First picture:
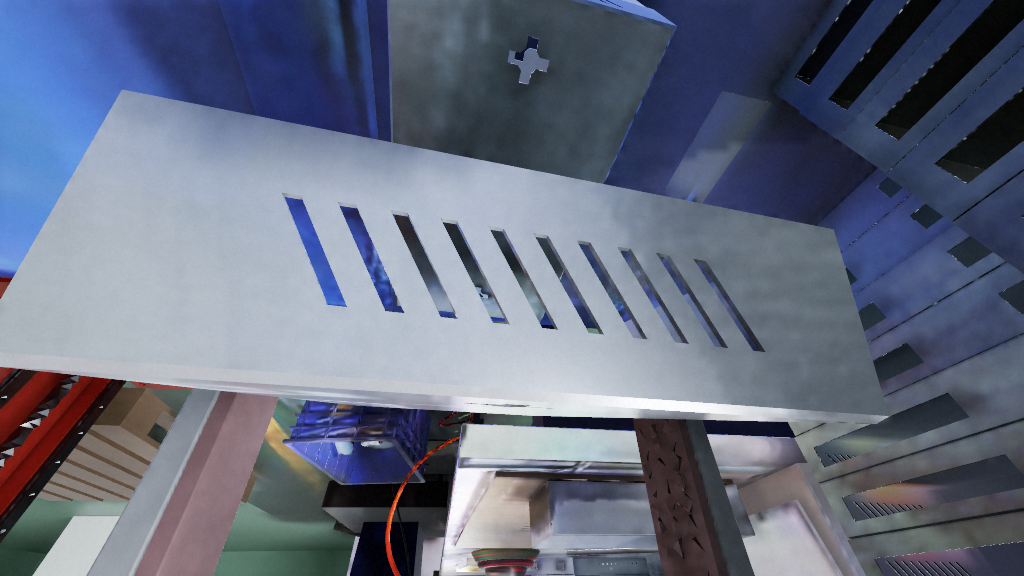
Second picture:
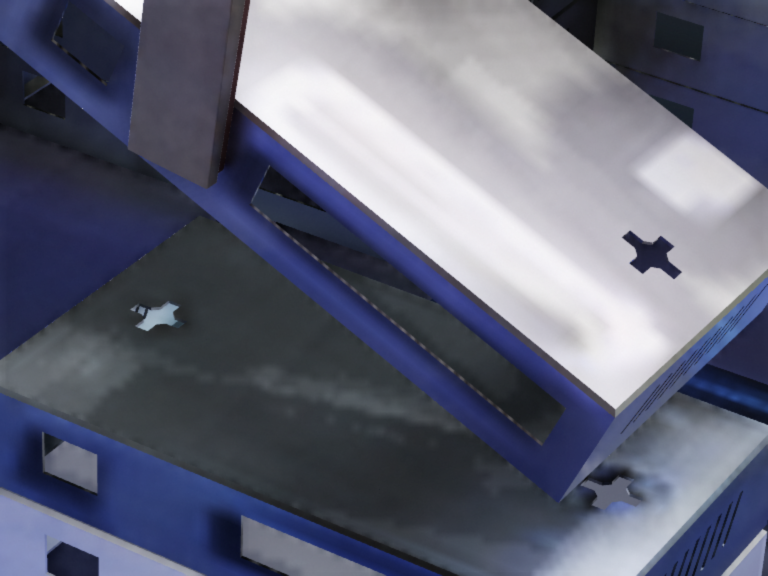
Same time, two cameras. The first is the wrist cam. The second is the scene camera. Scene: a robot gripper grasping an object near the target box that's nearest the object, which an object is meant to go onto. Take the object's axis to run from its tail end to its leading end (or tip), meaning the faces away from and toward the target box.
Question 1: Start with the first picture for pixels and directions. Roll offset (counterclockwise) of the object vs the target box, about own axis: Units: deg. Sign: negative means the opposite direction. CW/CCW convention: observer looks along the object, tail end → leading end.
-1
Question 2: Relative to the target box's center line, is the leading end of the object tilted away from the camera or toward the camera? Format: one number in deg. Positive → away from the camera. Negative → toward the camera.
-23
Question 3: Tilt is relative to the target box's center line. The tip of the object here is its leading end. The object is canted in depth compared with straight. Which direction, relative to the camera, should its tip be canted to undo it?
Away from the camera
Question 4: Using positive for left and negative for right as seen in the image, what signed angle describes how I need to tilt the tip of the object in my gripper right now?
2°
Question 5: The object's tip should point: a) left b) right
a
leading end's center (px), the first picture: x=471, y=322
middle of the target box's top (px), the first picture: x=493, y=209
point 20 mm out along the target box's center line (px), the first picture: x=493, y=236
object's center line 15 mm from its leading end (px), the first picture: x=467, y=367
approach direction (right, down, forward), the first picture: [-0.02, -0.74, 0.68]
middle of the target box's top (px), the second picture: x=374, y=402
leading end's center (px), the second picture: x=374, y=166
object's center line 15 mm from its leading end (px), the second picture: x=400, y=118
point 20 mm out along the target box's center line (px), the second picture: x=378, y=329
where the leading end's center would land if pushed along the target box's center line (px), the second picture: x=363, y=416
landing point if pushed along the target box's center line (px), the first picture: x=479, y=208
